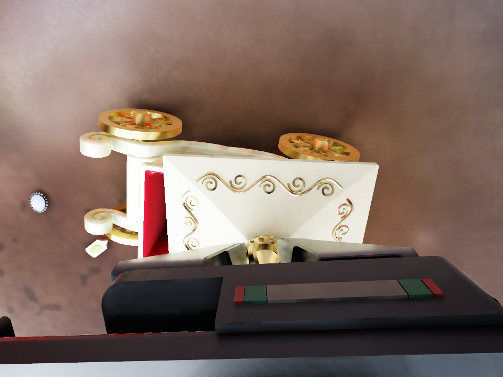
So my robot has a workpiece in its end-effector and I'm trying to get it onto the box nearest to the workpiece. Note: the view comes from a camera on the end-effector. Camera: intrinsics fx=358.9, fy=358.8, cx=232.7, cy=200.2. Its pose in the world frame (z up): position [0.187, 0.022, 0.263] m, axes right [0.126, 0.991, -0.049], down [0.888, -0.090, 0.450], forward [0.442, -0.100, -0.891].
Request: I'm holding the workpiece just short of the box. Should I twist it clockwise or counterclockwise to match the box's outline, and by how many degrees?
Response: Clockwise, 7 degrees.

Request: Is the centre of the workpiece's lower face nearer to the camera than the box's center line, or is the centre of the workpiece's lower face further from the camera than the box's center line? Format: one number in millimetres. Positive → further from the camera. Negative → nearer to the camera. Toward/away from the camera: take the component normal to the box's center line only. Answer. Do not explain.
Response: -14.8

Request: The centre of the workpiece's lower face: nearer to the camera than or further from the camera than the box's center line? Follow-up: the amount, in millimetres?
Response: Nearer, 14.8 mm
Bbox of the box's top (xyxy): [137, 163, 306, 286]
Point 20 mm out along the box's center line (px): (212, 249)

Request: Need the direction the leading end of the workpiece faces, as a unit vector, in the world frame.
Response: [0.01, 0.01, -1.00]

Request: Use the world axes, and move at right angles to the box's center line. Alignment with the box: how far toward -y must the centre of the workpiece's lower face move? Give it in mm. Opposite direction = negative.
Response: +28.2

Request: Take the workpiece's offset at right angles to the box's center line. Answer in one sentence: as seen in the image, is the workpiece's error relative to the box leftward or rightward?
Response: Its error is rightward.

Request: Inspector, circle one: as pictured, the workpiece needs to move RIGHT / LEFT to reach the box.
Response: Left
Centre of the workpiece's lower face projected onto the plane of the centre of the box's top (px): (263, 210)

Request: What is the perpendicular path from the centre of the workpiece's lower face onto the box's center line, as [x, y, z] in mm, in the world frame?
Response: [10.0, -28.2, 0.0]
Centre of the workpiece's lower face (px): (264, 228)
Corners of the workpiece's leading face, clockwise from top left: (164, 153), (377, 162), (349, 293), (172, 282)
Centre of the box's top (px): (215, 229)
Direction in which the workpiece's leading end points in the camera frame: [0.06, -0.44, 0.90]

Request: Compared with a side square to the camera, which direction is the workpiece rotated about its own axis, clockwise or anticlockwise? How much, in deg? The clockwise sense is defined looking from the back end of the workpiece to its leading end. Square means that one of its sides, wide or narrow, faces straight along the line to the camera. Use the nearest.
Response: Clockwise, 5°

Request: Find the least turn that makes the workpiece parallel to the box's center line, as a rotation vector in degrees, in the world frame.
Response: [-1, 1, 0]
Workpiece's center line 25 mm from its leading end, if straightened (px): (265, 258)
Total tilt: 1°
